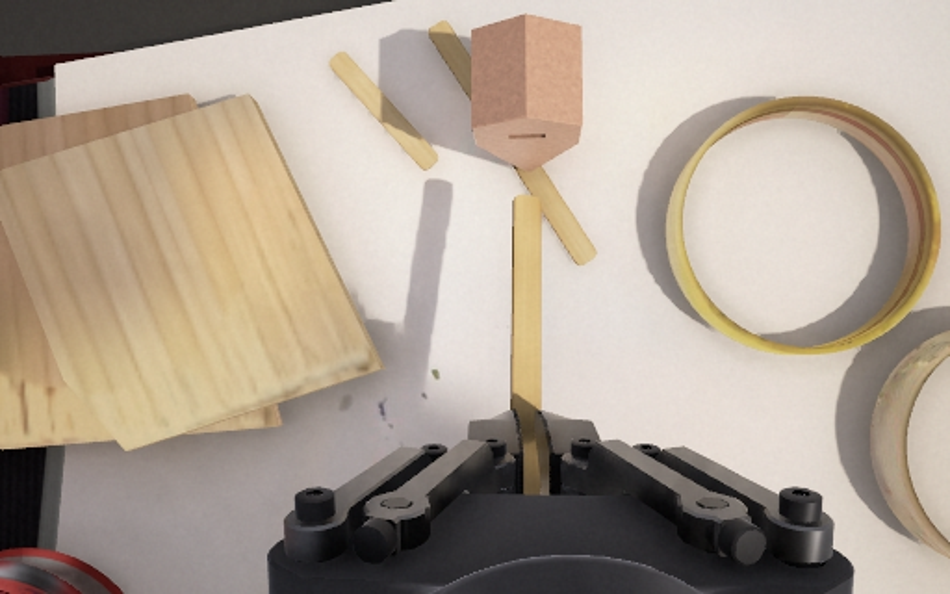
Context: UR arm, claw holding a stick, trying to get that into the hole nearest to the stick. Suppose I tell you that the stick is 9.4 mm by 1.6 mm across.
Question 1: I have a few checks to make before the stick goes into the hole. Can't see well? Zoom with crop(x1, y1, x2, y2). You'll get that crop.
crop(410, 70, 630, 290)
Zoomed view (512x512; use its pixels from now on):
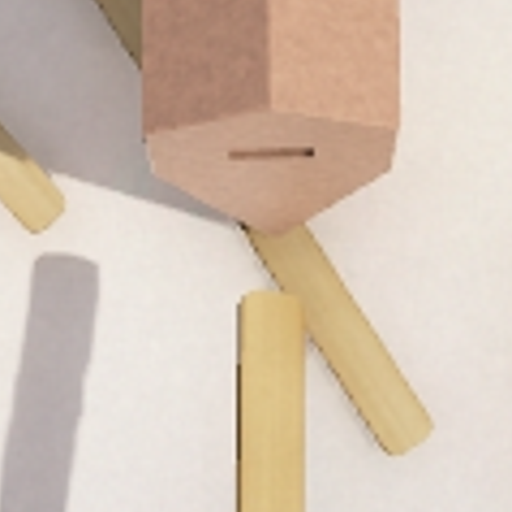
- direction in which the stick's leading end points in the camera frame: [0.02, -0.97, 0.26]
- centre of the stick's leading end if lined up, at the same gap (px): [272, 293]
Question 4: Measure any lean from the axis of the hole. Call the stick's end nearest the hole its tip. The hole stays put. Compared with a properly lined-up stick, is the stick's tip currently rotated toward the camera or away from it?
The tip is rotated 10° away from the camera.
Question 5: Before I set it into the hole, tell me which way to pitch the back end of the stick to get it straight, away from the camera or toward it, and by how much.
Away from the camera by 10°
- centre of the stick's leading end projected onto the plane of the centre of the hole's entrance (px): [270, 153]
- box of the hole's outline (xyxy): [228, 148, 314, 159]
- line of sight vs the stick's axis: 68 degrees
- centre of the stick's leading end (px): [271, 293]
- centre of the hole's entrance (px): [271, 153]
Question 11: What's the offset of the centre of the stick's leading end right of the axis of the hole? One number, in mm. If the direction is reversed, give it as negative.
-0.2
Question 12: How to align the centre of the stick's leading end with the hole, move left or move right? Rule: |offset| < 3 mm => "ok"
ok
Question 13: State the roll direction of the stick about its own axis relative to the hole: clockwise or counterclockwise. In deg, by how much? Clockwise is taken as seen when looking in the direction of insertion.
Unclear from this view: probably between 47 degrees clockwise and 16 degrees clockwise. I'd look again from closer, or from another side.
